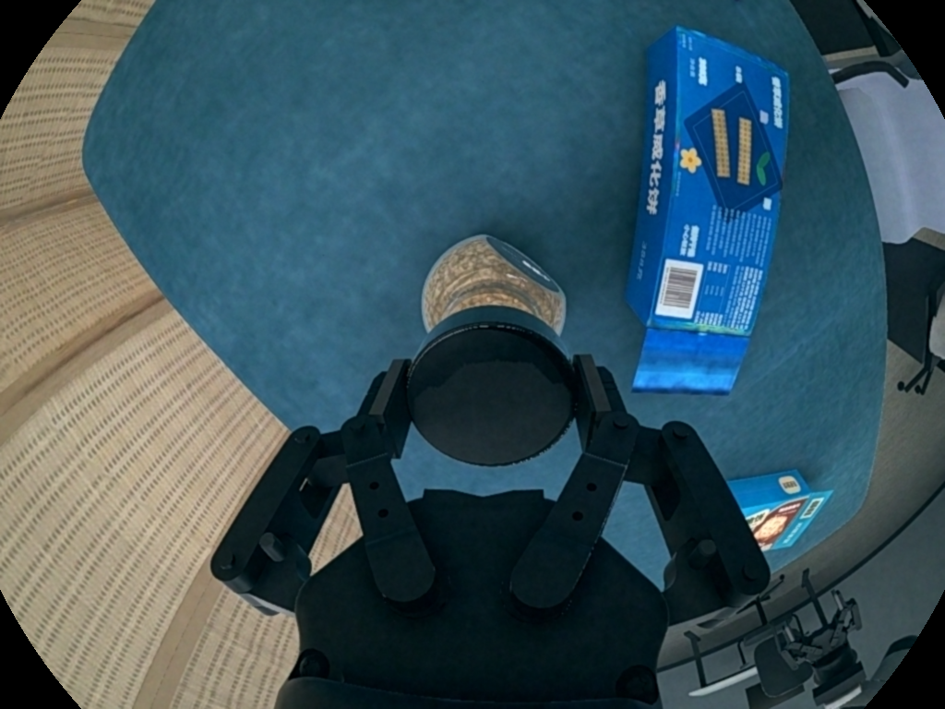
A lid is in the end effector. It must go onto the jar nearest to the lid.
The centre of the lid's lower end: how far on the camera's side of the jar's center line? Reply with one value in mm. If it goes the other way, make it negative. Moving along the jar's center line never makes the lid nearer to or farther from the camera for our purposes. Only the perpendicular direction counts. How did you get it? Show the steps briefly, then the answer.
Leading end at (492, 379), jar at (491, 340)
Gap along the axis ≈ 52.1 mm
Pushed straight on, it lands at (495, 329)
Its miss has a component of 11.8 px closer to the camera
Scale that way ≈ 1.66 px/mm
Offset = 11.8 / 1.66 = 7.1 mm
So: 7.1
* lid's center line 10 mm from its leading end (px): (492, 392)
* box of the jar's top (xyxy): [437, 288, 546, 387]
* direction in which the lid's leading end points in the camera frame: [0.08, -0.45, 0.89]
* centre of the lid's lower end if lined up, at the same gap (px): (487, 393)
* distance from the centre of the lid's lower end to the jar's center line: 7.3 mm
